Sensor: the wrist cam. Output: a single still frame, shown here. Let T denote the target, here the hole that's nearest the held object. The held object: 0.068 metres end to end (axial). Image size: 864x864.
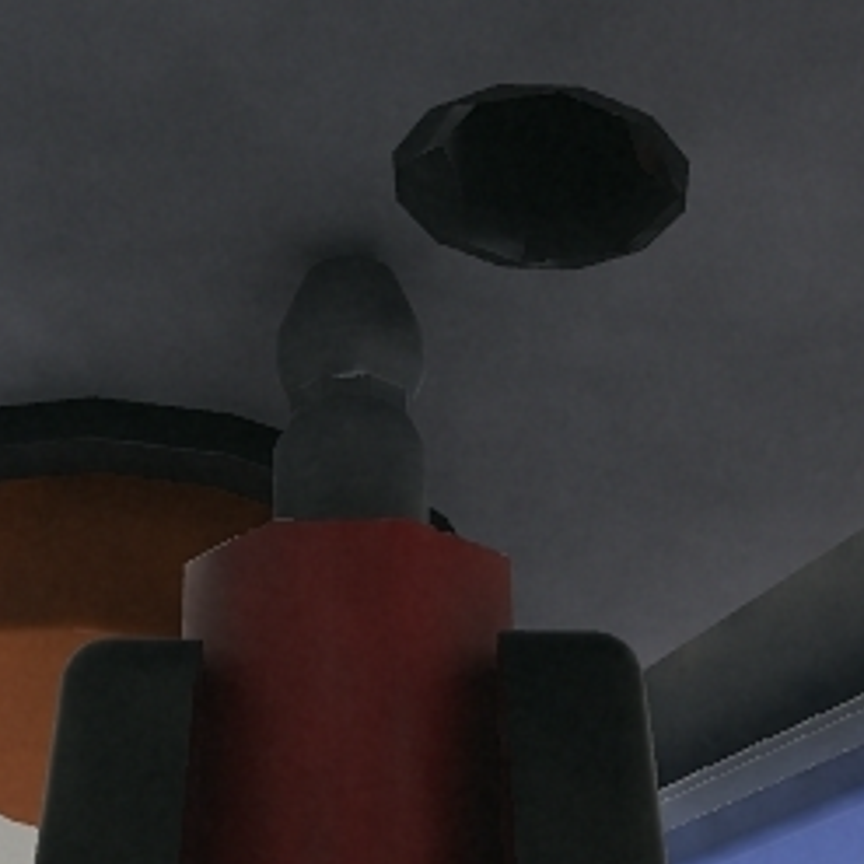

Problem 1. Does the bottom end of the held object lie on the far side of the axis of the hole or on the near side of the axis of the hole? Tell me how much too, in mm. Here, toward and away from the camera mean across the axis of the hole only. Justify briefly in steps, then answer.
Leading end at [349, 275], hole at [539, 181]
Gap along the axis ≈ 1.1 mm
Pushed straight in, it lands at [351, 259]
Its miss has a component of 94.9 px to the far side
Scale that way ≈ 11.47 px/mm
Offset = 94.9 / 11.47 = 8.3 mm
Final answer: Far side, 8.3 mm

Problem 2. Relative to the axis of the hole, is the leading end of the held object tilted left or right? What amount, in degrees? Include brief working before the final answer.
Leading end at [349, 275]
30 mm back along its center line: [350, 817]
If it were straight, that would be at [283, 792]
The difference has a component of 67.5 px right
At about 21.29 px/mm, that's 67.5 / 21.29 = 3.2 mm
Its back end leans asin(3.2 / 30) = 6° that way, so its leading end points left
Final answer: Left, 6°

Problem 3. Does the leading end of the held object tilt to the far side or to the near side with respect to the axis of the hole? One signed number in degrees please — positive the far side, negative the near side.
-5

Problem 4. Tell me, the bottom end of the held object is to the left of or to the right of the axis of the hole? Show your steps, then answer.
Leading end at [349, 275], hole at [539, 181]
Gap along the axis ≈ 1.1 mm
Pushed straight in, it lands at [351, 259]
Its miss has a component of 179.2 px left
Scale that way ≈ 18.79 px/mm
Offset = 179.2 / 18.79 = 9.5 mm
Final answer: Left
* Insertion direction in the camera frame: [0.13, -0.80, 0.59]
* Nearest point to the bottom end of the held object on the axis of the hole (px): [538, 198]
